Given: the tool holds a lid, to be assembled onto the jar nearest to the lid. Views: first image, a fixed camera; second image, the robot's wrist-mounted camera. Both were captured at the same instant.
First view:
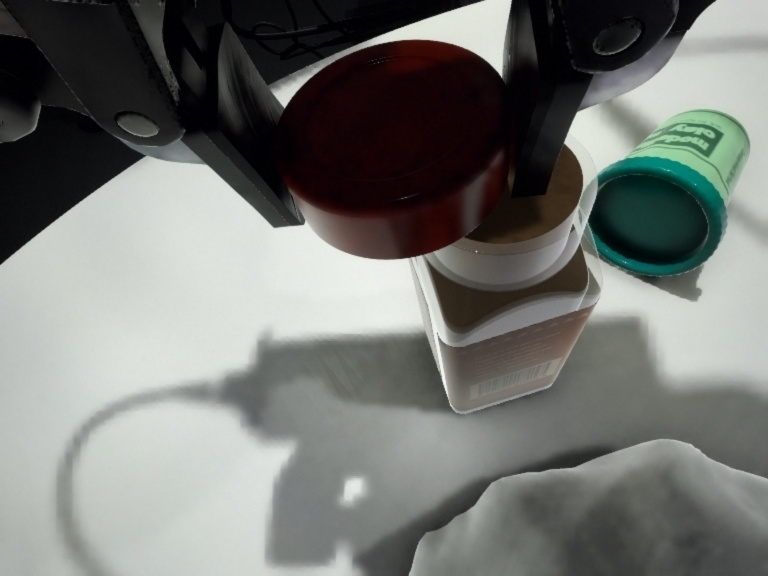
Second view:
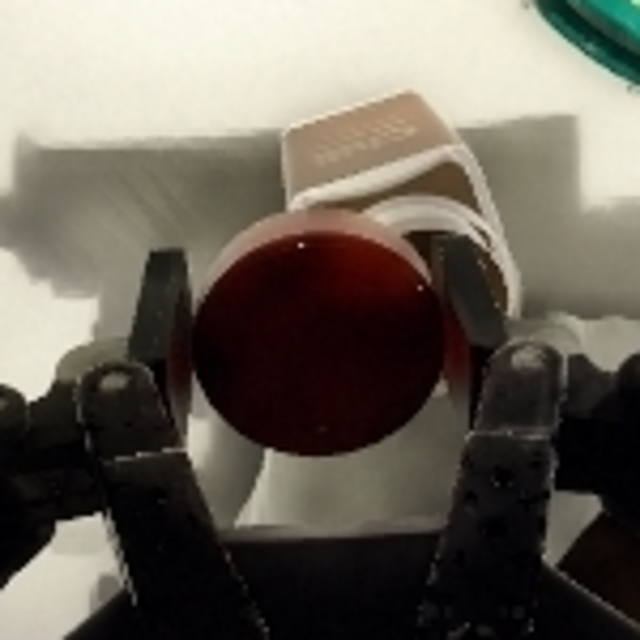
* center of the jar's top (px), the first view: (500, 178)
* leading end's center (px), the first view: (399, 171)
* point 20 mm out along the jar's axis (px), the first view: (506, 97)
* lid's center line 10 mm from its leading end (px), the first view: (391, 134)
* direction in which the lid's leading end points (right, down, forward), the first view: [0.19, 0.46, 0.87]
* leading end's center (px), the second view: (317, 318)
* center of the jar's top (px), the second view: (424, 310)
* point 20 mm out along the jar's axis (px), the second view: (442, 352)
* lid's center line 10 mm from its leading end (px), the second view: (319, 341)
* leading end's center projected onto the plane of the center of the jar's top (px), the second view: (316, 310)
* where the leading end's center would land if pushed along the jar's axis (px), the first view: (402, 185)

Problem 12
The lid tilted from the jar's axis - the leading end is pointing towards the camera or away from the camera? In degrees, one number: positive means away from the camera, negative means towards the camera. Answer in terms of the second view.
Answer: -1

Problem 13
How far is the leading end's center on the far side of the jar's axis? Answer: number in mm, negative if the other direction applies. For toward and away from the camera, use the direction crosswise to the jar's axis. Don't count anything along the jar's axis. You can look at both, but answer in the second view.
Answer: -5.8

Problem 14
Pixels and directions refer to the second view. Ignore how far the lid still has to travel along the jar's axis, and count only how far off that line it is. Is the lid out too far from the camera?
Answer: No

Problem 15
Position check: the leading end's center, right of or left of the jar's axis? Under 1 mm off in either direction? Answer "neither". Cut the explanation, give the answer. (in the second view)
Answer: left

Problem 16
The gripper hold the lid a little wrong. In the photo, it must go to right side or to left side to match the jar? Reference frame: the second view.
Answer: Right side
